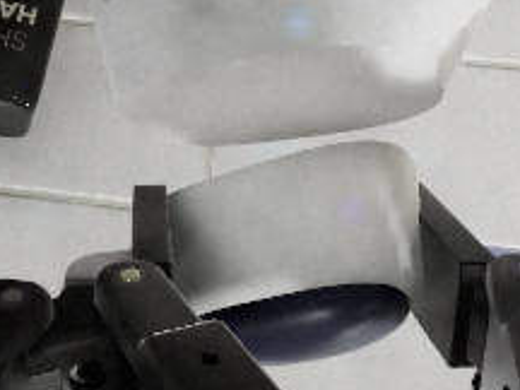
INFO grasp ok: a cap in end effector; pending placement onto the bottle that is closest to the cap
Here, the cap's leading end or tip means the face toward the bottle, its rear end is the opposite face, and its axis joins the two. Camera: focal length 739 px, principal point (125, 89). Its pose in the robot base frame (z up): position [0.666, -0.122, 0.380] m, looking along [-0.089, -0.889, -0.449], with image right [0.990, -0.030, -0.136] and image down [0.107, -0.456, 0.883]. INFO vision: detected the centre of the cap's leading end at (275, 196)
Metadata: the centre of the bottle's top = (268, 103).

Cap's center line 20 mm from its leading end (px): (287, 285)
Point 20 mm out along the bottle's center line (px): (262, 206)
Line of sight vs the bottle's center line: 63°
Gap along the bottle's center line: 7 mm
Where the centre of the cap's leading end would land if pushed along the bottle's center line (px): (276, 167)
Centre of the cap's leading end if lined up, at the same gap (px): (266, 136)
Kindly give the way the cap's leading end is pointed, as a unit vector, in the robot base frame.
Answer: [-0.15, -0.13, -0.98]
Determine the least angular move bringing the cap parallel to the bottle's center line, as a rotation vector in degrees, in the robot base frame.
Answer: [7, -8, 0]
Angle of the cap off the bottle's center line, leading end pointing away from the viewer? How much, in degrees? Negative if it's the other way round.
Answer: 6
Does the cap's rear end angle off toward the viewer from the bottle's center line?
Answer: Yes
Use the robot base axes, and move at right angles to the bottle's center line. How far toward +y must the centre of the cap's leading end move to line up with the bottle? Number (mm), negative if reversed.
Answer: 31
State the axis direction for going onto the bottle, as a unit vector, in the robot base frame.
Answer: [0.00, 0.00, -1.00]
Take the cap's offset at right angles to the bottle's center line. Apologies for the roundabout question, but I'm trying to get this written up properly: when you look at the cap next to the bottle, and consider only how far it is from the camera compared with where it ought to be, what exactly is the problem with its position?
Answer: It's too far from the camera
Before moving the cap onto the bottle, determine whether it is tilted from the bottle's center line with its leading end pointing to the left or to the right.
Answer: Left
